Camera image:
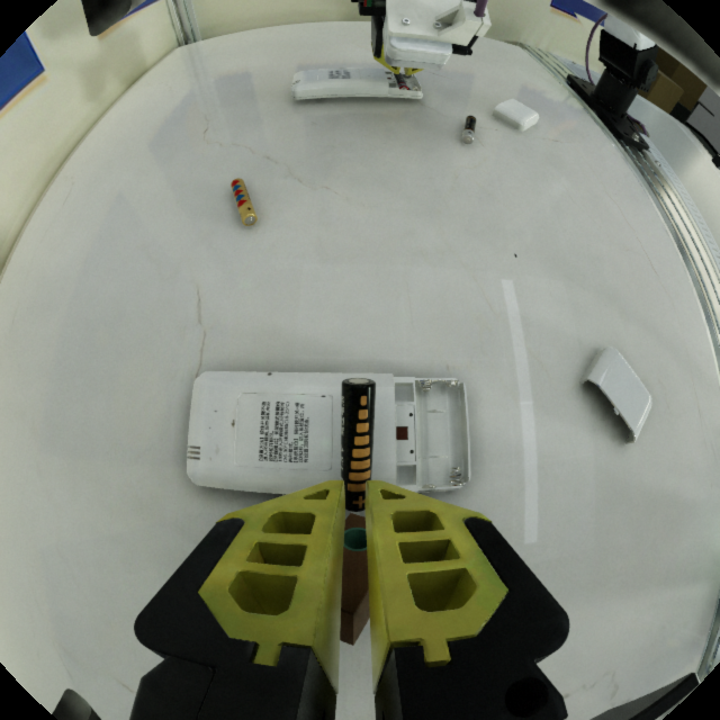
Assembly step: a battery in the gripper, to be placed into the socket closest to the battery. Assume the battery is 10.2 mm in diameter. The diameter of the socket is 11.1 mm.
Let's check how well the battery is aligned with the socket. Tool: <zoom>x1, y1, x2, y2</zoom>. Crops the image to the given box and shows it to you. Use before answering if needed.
<zoom>230, 370, 470, 610</zoom>
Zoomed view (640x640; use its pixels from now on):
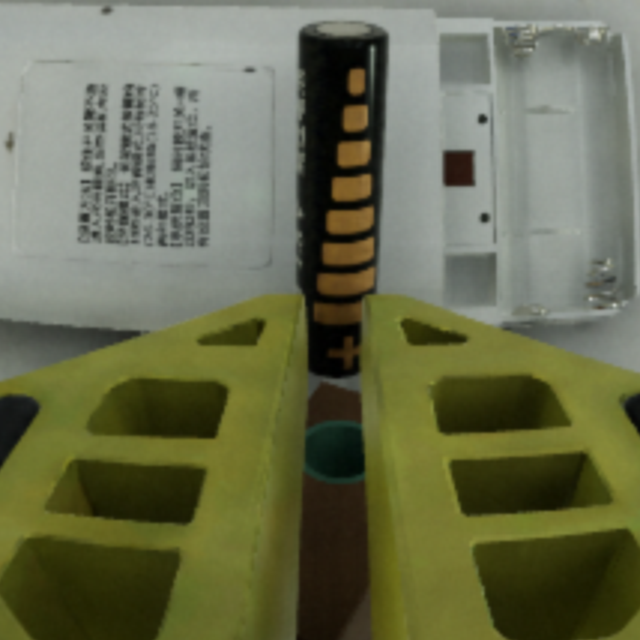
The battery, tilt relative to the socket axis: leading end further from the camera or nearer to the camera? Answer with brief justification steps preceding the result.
If it were straight, the battery would be seen about 50° from end-on
It's seen about 54° from end-on
Its back end leans 54 - 50 = 4° further from the camera, so its leading end points nearer to the camera
Answer: nearer
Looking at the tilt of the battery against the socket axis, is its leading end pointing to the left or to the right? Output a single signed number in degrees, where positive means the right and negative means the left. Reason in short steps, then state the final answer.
Leading end at (334, 364)
30 mm back along its center line: (340, 151)
If it were straight, that would be at (336, 159)
The difference has a component of 3.8 px to the right
At about 8.77 px/mm, that's 3.8 / 8.77 = 0.4 mm
Its back end leans asin(0.4 / 30) = 1° that way, so its leading end points to the left
Answer: -1
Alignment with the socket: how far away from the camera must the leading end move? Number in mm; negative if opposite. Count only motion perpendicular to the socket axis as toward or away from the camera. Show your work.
Leading end at (334, 364), socket at (340, 450)
Gap along the axis ≈ 19.3 mm
Pushed straight in, it lands at (334, 464)
Its miss has a component of 14.0 px nearer to the camera
Scale that way ≈ 4.84 px/mm
Offset = 14.0 / 4.84 = 2.9 mm
Answer: 2.9
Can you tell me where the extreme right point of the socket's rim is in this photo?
(379, 451)
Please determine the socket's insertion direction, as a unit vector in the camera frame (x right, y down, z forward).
[-0.01, 0.97, 0.24]
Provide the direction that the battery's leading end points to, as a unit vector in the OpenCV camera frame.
[-0.03, 0.98, 0.17]
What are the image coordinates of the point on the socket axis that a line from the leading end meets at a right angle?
(341, 350)
